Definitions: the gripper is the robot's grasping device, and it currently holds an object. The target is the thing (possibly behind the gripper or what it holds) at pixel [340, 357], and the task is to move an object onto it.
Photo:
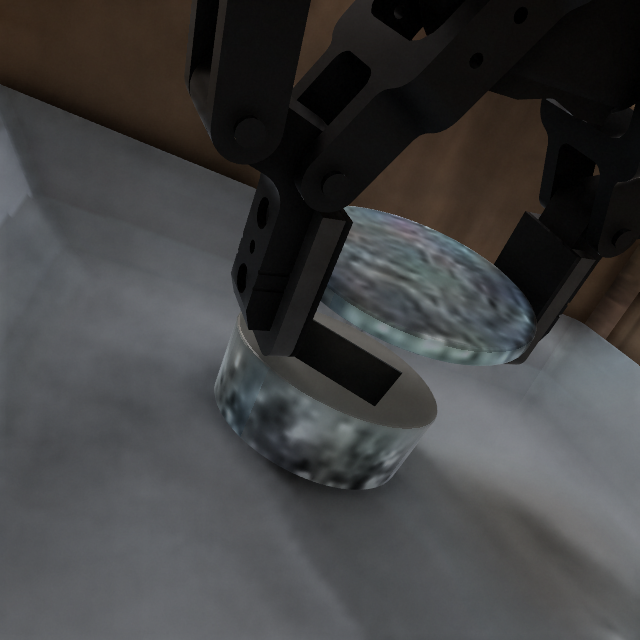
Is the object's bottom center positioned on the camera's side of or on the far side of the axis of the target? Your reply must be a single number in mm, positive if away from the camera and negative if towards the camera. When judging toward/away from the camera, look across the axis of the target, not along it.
-5.3

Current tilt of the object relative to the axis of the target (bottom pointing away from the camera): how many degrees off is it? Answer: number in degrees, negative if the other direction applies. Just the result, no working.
12

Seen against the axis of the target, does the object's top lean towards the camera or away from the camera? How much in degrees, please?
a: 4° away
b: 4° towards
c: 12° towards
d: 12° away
c

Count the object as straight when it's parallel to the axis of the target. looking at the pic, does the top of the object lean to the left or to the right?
left

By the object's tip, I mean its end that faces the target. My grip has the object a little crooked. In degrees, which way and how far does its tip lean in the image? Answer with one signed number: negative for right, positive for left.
-3°
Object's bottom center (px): (408, 283)
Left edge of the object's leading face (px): (293, 230)
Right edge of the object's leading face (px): (528, 339)
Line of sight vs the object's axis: 66°
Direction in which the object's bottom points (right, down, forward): [-0.32, 0.80, 0.51]
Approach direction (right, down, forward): [-0.42, 0.85, 0.32]

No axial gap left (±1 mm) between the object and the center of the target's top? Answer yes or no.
No
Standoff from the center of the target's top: 28.2 mm
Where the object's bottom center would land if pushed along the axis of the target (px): (358, 375)
